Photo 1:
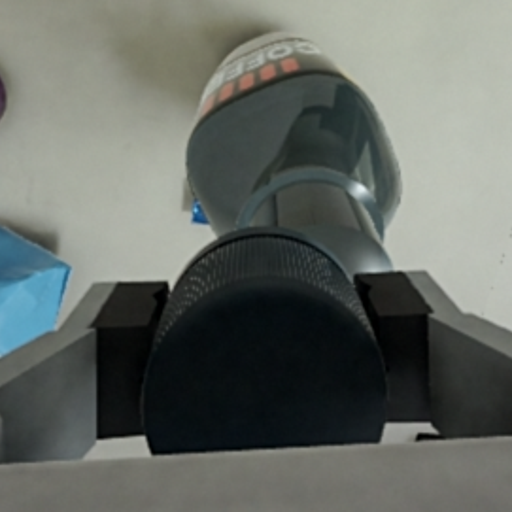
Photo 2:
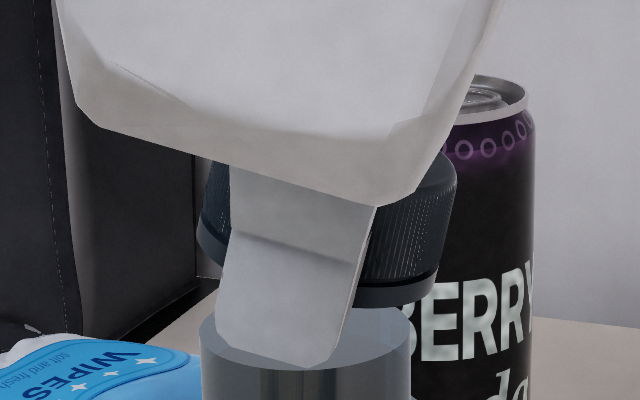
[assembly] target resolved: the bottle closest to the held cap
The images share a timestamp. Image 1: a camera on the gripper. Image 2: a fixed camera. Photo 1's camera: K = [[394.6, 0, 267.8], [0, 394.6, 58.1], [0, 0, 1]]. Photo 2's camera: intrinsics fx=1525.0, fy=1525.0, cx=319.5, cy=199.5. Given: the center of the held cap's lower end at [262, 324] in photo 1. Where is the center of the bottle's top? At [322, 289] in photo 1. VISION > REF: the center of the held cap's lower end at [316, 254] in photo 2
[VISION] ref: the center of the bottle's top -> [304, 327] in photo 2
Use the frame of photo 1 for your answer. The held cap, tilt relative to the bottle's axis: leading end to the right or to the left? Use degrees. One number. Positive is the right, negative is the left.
-1
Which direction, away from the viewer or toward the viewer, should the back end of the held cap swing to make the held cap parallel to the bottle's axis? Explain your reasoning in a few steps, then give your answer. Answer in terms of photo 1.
If it were straight, the held cap would be seen about 47° from end-on
It's seen about 33° from end-on
Its back end leans 47 - 33 = 14° toward the viewer, so its leading end points away from the viewer
So: Away
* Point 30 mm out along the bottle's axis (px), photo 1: [360, 456]
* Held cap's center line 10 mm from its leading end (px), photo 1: [264, 363]
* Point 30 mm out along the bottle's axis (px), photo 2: [299, 139]
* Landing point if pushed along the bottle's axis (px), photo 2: [317, 296]
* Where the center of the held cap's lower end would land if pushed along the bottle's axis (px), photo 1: [261, 294]
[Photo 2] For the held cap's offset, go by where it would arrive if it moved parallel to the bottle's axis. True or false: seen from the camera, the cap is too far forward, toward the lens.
False
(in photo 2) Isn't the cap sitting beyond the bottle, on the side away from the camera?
Yes
